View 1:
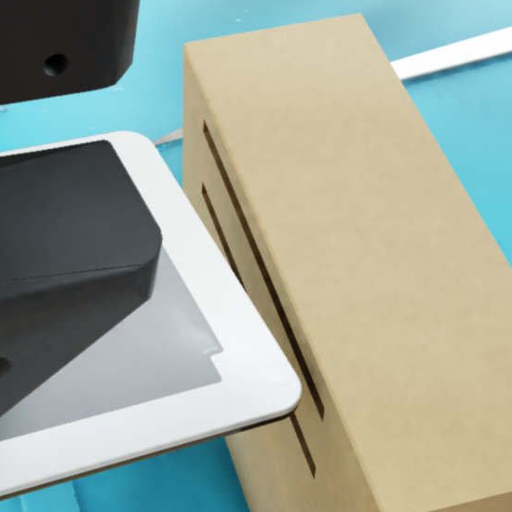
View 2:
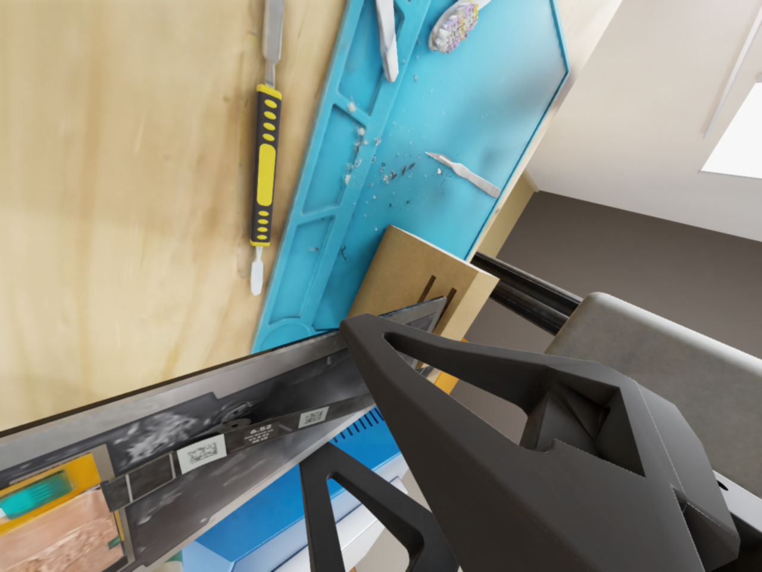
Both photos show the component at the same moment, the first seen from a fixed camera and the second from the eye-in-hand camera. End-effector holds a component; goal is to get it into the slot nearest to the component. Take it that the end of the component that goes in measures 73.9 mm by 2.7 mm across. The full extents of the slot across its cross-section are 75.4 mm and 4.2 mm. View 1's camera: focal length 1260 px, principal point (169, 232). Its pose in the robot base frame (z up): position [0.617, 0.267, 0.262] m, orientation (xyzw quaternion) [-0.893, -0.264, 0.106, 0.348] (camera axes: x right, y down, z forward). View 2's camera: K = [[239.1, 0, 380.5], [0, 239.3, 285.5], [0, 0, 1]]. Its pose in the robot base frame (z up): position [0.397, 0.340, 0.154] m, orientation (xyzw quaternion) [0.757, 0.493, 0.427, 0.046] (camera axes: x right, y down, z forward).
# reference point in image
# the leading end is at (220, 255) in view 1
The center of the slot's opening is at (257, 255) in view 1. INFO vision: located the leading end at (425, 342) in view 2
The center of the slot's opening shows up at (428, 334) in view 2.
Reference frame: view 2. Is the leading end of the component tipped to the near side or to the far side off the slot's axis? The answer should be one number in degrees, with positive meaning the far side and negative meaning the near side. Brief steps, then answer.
Leading end at (425, 342)
50 mm back along its center line: (376, 369)
If it were straight, that would be at (372, 349)
The difference has a component of 0.1 px to the near side
At about 1.36 px/mm, that's 0.1 / 1.36 = 0.1 mm
Its back end leans asin(0.1 / 50) = 0° that way
Answer: 0

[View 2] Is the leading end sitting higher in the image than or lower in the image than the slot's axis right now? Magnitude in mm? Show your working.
Leading end at (425, 342), slot at (428, 334)
Gap along the axis ≈ 8.1 mm
Pushed straight in, it lands at (431, 341)
Its miss has a component of 7.2 px toward the bottom of the picture
Scale that way ≈ 1.46 px/mm
Offset = 7.2 / 1.46 = 4.9 mm
Answer: lower, 4.9 mm

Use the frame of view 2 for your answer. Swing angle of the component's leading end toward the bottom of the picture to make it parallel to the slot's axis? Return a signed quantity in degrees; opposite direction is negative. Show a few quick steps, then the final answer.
Leading end at (425, 342)
50 mm back along its center line: (376, 369)
If it were straight, that would be at (372, 349)
The difference has a component of 20.8 px toward the bottom of the picture
At about 2.01 px/mm, that's 20.8 / 2.01 = 10.3 mm
Its back end leans asin(10.3 / 50) = 12° that way, so its leading end points toward the top of the picture
Answer: 12

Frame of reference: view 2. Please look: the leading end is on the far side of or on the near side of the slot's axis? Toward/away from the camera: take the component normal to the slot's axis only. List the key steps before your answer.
View 2: leading end at (425, 342), slot at (428, 334)
View 1: leading end at (220, 255), slot at (257, 255)
Let g be the gap along the axis, d the offset away from view 2's camera, and s the offset downward in view 2
s ≈ 4.9 mm
In view 2 it looks 2.6 mm out along the axis: 0.53 g + 0.85 d - 0.02 s = 2.6
In view 1 it looks 6.7 mm out along the axis: 0.97 g + 0.03 d - 0.23 s = 6.7
Solving: g = 8.1 mm, d = -1.9 mm
Answer: near side
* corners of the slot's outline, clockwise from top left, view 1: (203, 117), (324, 408), (322, 422), (203, 132)
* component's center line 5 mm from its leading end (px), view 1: (195, 260)
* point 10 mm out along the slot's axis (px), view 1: (206, 265)
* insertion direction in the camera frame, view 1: [0.97, -0.19, 0.17]
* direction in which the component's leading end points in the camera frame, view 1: [0.91, -0.20, 0.37]
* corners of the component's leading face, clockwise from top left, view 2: (444, 298), (448, 300), (408, 380), (406, 378)
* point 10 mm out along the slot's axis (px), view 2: (420, 335)
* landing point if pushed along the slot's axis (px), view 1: (262, 246)

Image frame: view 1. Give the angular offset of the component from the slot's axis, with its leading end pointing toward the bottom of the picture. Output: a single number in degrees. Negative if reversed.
-1
